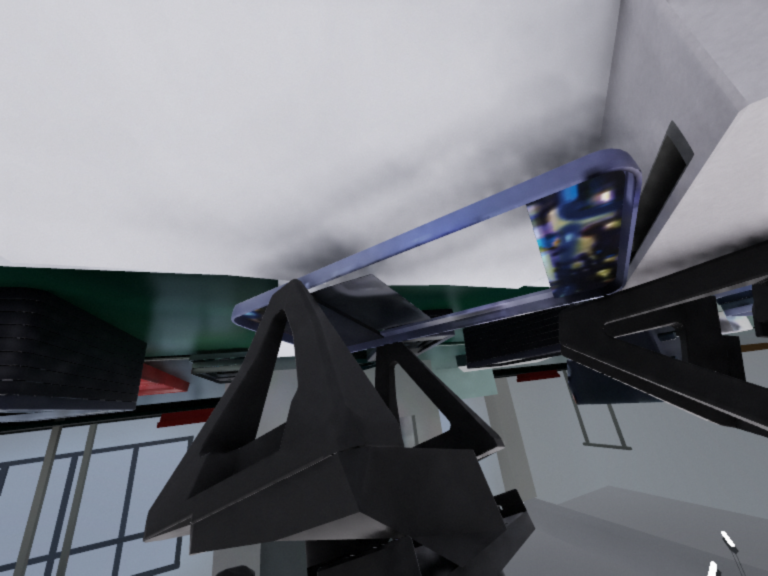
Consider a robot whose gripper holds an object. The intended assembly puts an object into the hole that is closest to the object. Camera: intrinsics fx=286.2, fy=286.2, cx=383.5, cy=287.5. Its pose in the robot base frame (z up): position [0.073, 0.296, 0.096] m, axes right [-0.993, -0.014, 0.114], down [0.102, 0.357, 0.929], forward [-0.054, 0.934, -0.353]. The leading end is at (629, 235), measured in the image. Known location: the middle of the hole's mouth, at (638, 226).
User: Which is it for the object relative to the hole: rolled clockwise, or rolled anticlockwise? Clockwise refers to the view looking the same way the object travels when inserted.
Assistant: Anticlockwise
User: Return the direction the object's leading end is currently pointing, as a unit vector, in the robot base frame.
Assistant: [-0.83, -0.55, 0.01]
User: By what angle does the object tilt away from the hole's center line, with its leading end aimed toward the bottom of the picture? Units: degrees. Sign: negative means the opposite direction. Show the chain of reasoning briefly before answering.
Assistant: Leading end at (629, 235)
50 mm back along its center line: (477, 279)
If it were straight, that would be at (476, 279)
The difference has a component of 0.0 px toward the top of the picture
At about 2.46 px/mm, that's 0.0 / 2.46 = 0.0 mm
Its back end leans asin(0.0 / 50) = 0° that way
Final answer: 0
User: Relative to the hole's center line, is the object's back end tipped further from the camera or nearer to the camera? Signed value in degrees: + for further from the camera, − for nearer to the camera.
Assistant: 1
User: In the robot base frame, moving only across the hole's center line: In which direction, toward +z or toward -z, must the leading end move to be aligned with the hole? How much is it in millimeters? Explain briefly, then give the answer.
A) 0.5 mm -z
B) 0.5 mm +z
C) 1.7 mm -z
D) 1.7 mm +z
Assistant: Move toward the bottom of the picture ≈ -1.7 mm, along [-0.18, 0.28, 0.94]
Move further from the camera ≈ 0.3 mm, along [-0.51, 0.79, -0.34]
z: -1.7 × 0.94 + 0.3 × -0.34 = -1.7 mm
Final answer: C
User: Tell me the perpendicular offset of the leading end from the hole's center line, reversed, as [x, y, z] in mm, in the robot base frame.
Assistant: [0.2, -0.3, -1.7]
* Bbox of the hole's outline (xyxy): [616, 133, 686, 273]
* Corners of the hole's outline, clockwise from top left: (667, 133), (686, 164), (624, 273), (616, 255)
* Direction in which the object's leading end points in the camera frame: [0.84, -0.28, -0.47]
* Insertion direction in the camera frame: [0.84, -0.28, -0.46]
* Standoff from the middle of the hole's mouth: 3.0 mm
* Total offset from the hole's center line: 1.7 mm
